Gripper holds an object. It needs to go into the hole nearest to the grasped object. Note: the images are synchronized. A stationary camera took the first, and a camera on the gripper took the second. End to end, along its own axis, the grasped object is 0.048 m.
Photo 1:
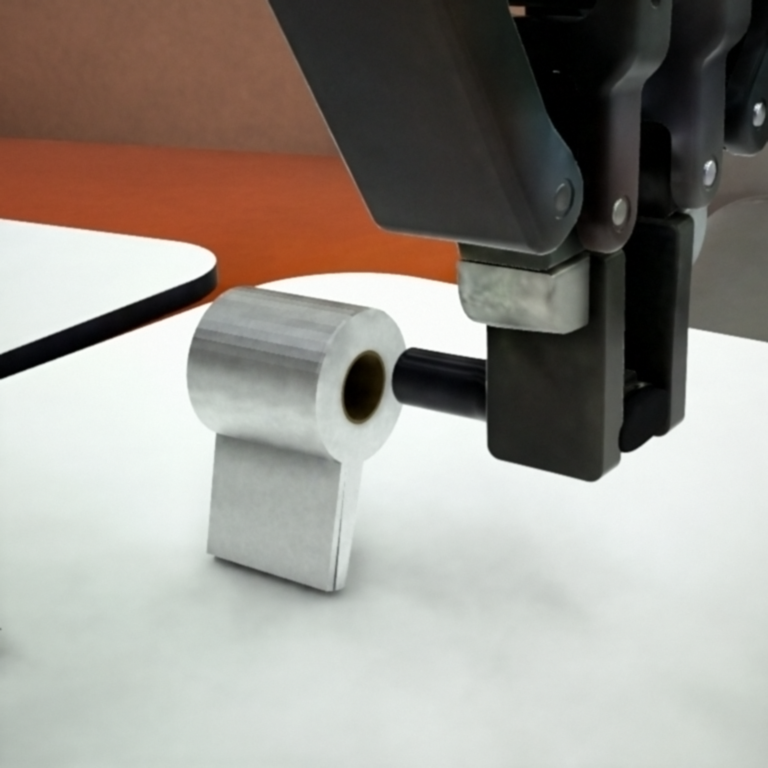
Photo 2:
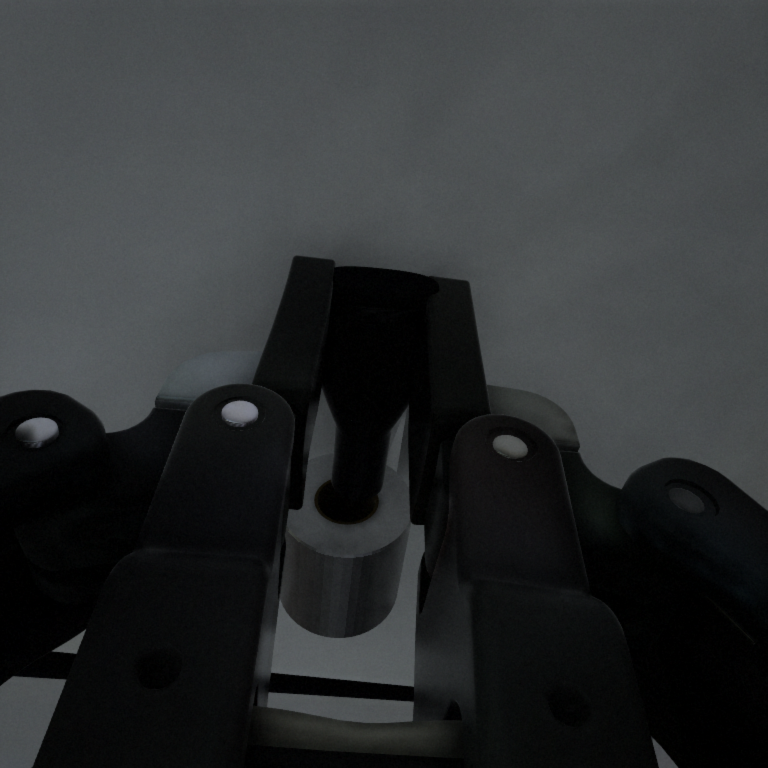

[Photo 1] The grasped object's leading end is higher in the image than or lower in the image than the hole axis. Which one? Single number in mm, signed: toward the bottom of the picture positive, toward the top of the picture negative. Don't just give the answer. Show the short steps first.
Leading end at (407, 375), hole at (364, 387)
Gap along the axis ≈ 11.3 mm
Pushed straight in, it lands at (357, 365)
Its miss has a component of 20.1 px toward the top of the picture
Scale that way ≈ 5.33 px/mm
Offset = 20.1 / 5.33 = 3.8 mm
=> -3.8
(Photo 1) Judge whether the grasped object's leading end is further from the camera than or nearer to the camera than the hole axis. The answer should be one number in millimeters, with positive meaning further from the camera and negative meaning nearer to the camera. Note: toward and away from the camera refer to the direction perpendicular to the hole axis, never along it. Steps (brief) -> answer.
Photo 1: leading end at (407, 375), hole at (364, 387)
Photo 2: leading end at (357, 481), hole at (346, 499)
Let g be the gap along the axis, d the offset away from photo 1's camera, and s the offset downward in photo 1
s ≈ -3.8 mm
In photo 1 it looks 7.3 mm out along the axis: 0.83 g + 0.56 d = 7.3
In photo 2 it looks 1.8 mm across the axis (right is positive): -0.91 d + 0.41 s = 1.8
Solving: g = 11.3 mm, d = -3.7 mm
=> -3.7
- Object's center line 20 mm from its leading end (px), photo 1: (501, 393)
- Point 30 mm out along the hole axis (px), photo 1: (501, 416)
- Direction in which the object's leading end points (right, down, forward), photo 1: [-0.81, -0.16, 0.56]
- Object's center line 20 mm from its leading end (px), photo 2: (366, 408)
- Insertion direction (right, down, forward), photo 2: [-0.10, 0.78, 0.61]
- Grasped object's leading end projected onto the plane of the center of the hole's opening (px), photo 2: (353, 517)
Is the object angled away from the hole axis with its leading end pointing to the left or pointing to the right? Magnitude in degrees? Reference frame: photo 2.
0°
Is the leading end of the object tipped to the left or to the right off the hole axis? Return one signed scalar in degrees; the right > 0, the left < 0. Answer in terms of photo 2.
0
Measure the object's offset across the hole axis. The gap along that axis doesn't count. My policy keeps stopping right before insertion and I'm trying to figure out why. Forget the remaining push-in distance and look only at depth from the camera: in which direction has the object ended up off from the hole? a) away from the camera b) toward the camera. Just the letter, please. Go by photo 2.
b
